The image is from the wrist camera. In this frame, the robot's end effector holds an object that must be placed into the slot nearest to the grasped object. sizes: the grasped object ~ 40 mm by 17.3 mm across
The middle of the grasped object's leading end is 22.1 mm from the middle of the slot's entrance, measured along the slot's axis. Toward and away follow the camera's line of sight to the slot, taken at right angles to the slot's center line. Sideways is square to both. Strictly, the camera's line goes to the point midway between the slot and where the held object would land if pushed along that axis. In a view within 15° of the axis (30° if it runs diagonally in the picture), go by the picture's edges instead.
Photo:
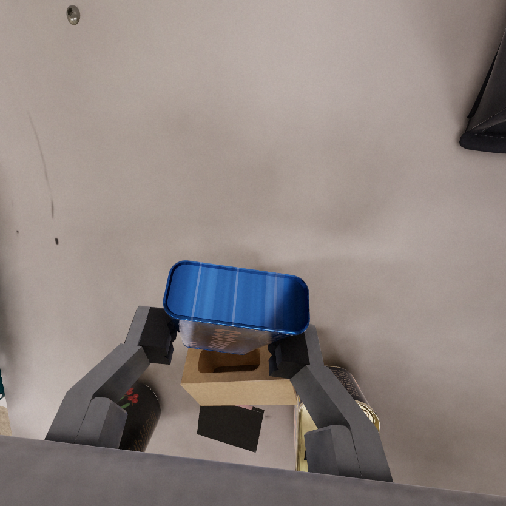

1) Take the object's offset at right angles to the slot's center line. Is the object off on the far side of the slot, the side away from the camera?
Yes

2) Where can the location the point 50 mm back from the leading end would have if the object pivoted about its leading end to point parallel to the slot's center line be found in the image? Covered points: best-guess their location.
[181, 274]

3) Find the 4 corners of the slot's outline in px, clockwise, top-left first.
[200, 348], [259, 343], [260, 370], [196, 373]

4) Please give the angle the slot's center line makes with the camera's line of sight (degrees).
34 degrees

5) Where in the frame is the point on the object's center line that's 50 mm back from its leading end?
[226, 317]

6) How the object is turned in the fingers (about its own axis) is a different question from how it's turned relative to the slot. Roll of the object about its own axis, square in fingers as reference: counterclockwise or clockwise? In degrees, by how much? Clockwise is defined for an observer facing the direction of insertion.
Clockwise, 1 degree

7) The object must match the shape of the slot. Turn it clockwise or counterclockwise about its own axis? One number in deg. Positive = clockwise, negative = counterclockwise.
-4

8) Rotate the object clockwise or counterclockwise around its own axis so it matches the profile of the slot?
Counterclockwise

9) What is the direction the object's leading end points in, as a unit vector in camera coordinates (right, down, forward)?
[-0.06, 0.37, 0.93]

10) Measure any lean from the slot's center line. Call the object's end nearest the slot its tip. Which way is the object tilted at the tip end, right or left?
Left

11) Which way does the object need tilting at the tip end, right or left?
Right

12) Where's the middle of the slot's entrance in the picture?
[227, 358]

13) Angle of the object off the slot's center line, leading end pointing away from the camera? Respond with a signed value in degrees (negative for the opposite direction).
35

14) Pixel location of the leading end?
[216, 336]

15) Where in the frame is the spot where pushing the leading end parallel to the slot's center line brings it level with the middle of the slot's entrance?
[227, 355]
